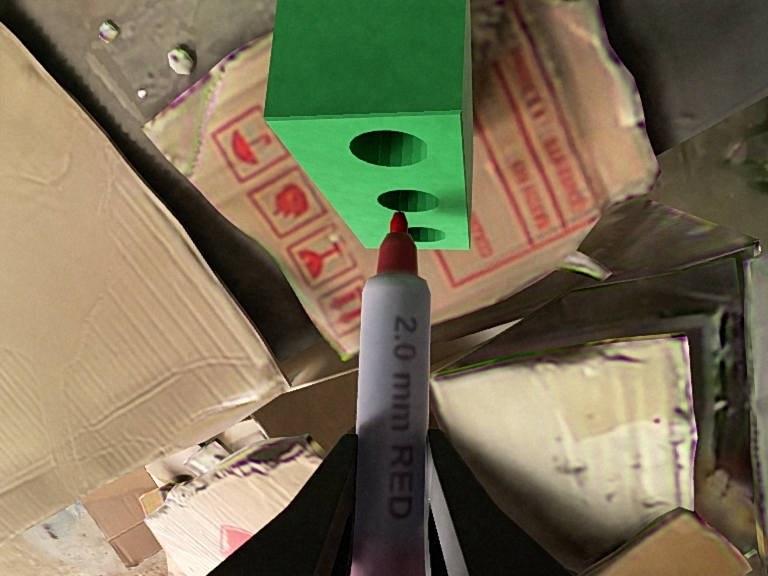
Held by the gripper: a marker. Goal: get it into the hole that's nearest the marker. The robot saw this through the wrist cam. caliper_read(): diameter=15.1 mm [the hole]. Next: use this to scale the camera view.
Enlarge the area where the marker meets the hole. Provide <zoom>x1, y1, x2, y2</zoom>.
<zoom>310, 170, 490, 350</zoom>
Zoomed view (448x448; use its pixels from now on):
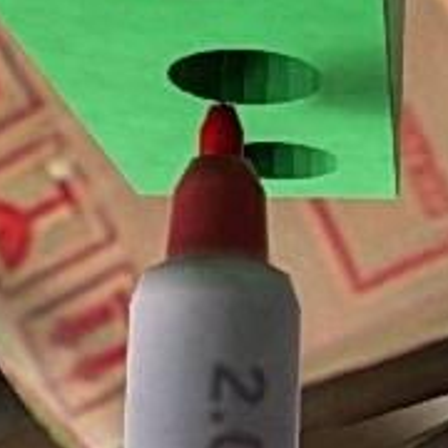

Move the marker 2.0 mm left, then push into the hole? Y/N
No. That move goes the wrong way. Move the marker 2.0 mm right. Then push it straight in.
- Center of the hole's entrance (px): [245, 78]
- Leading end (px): [222, 102]
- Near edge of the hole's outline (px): [247, 48]
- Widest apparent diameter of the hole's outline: 156 px
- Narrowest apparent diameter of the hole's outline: 55 px
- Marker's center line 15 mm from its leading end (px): [217, 254]
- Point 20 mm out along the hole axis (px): [233, 280]
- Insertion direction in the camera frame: [0.06, -0.98, 0.19]
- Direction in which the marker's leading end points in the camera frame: [0.04, -0.98, 0.17]
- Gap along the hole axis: 2.6 mm
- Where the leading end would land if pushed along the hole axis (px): [224, 77]
